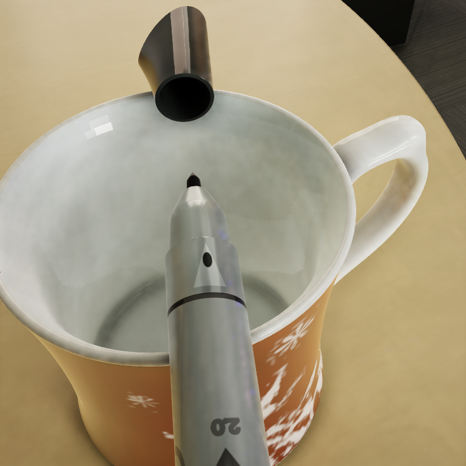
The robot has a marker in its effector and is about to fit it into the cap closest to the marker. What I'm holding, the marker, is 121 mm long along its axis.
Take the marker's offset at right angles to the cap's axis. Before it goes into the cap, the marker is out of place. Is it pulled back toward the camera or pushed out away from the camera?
Pulled back
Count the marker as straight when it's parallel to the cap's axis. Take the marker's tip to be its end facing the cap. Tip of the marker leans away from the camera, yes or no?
No
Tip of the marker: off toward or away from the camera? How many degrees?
Toward, 4°
